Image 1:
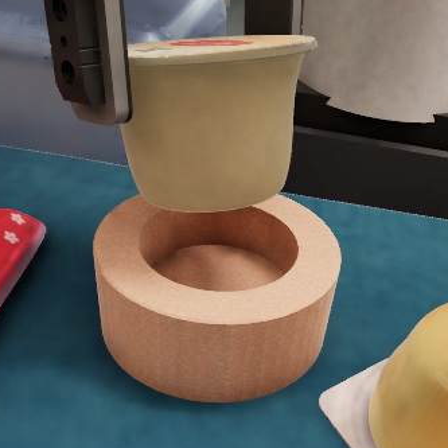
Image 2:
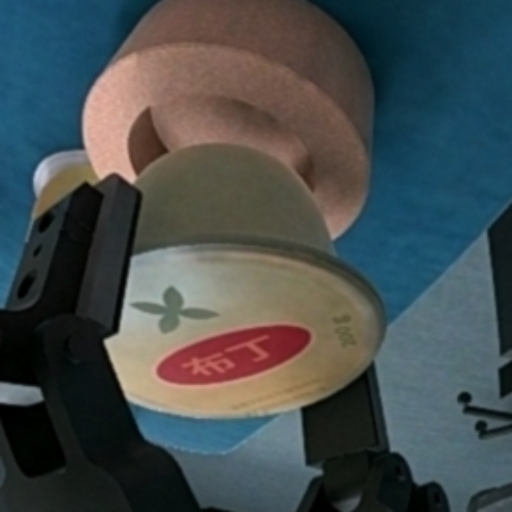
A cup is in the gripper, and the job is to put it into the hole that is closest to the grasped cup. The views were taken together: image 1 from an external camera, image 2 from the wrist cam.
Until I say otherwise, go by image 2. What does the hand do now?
Swing the cup's rear end 12.4 deg left and 9.5 deg to the far side, pivoting on its leading end. Move the cup 4 mm left and 4 mm to the far side. Then guide it straight in.
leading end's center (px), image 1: (213, 191)
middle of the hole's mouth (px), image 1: (219, 241)
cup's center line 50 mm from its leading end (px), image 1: (201, 44)
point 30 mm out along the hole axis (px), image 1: (223, 171)
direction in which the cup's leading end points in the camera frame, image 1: [0.05, 0.86, 0.51]
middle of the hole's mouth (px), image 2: (218, 171)
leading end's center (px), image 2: (219, 210)
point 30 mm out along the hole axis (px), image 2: (193, 241)
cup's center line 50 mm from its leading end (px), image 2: (223, 351)
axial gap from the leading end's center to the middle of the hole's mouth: 19 mm
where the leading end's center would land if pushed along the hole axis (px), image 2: (234, 167)
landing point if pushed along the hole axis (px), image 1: (211, 234)
